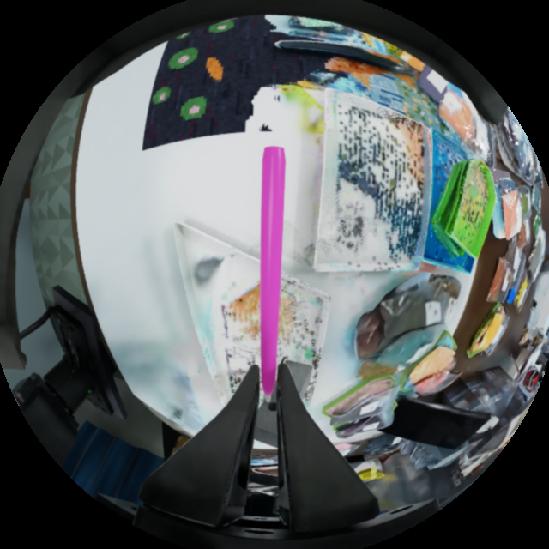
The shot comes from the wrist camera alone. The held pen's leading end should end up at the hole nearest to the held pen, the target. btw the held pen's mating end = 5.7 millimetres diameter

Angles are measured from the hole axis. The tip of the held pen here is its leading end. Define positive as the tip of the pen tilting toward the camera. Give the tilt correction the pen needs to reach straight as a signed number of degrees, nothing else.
6.4
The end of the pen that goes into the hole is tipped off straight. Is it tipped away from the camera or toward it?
away
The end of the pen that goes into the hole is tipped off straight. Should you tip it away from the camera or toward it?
toward
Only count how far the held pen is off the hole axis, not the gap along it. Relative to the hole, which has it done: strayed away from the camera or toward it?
toward
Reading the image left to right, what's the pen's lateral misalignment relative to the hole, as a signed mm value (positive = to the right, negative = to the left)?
-3.0 mm
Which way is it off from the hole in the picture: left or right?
Left
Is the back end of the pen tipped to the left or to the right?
right
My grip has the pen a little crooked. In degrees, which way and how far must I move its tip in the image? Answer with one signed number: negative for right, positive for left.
-2.6°
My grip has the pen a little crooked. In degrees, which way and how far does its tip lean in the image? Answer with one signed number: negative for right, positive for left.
2.6°
